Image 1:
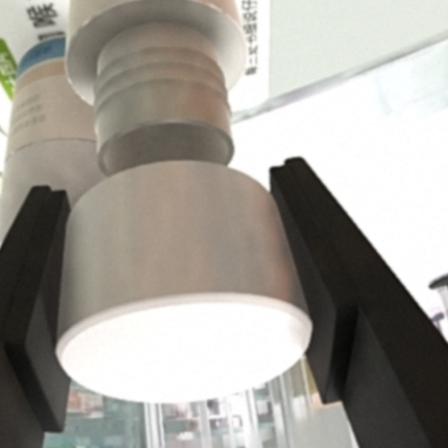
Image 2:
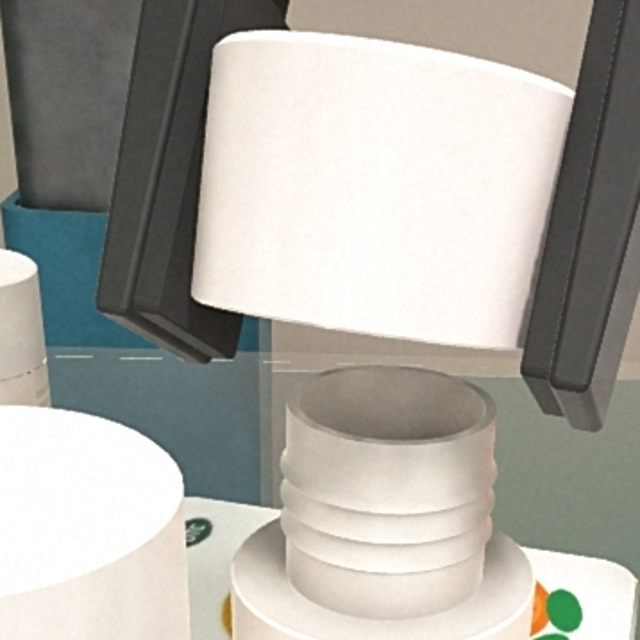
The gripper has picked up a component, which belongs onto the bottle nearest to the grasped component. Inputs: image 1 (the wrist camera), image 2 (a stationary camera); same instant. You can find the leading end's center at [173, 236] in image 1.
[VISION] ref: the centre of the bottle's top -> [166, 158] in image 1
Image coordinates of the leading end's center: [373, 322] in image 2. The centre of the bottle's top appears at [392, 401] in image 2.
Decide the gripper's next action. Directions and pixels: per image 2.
Tilt the component's tail end 5 deg left and 15 deg towards the camera, pivoting on its leading end. Move the component 2.6 mm right and 7.7 mm away from the camera. Then push it straight on.
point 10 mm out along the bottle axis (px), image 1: [170, 206]
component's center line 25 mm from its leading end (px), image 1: [185, 354]
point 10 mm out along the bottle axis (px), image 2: [396, 323]
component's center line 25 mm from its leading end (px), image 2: [403, 90]
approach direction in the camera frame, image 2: [-0.07, 0.88, 0.47]
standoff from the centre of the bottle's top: 12.5 mm
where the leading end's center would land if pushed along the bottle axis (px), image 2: [369, 425]
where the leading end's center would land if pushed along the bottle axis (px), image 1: [168, 179]
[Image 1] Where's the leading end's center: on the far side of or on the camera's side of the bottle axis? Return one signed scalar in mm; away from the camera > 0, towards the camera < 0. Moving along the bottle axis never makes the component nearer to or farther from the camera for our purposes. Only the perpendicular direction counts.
+8.1
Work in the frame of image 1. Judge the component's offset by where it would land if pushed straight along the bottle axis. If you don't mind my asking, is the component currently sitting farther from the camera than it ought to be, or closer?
farther
